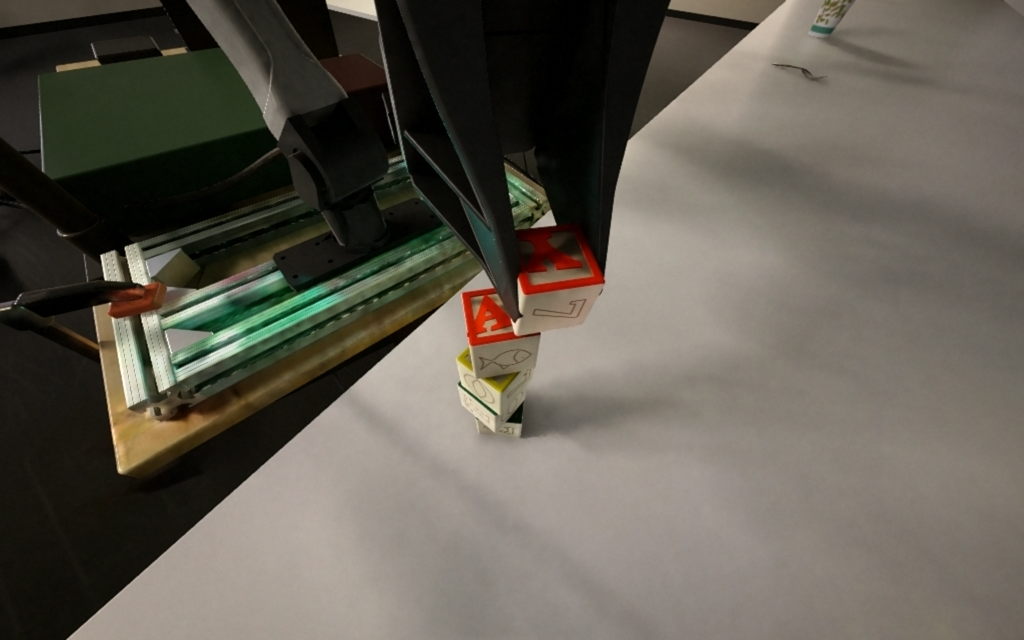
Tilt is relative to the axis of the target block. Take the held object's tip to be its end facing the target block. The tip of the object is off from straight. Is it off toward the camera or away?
away

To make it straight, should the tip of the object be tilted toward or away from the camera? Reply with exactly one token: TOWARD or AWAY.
TOWARD

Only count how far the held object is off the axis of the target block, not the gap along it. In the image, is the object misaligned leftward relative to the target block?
No

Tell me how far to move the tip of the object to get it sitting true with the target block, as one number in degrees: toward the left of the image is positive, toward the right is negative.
-4°

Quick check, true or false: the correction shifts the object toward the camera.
True

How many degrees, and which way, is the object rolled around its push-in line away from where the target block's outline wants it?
2° counterclockwise.

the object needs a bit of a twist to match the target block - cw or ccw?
cw

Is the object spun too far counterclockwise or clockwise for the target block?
Counterclockwise

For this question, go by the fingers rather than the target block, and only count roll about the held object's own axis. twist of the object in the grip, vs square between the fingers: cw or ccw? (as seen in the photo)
cw
